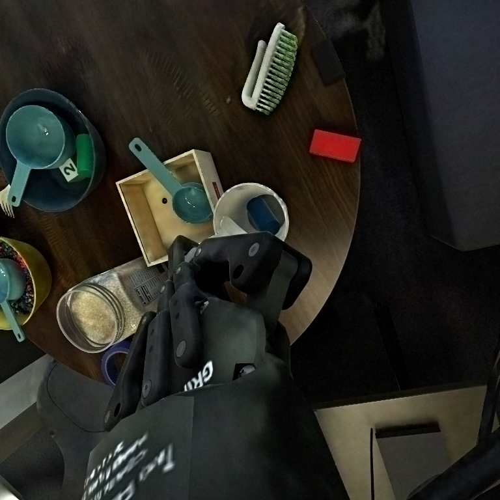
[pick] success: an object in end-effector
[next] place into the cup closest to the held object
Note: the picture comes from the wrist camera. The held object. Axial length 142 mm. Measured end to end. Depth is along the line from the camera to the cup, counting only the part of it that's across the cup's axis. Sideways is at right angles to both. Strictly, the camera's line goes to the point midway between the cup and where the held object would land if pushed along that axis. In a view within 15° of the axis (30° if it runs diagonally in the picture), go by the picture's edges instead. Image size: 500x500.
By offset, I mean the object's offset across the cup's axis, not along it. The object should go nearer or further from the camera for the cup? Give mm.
Nearer, 4.3 mm.
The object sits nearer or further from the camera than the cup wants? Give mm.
Further, 4.3 mm.
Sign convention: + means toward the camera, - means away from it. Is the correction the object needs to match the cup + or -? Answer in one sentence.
The correction is +.
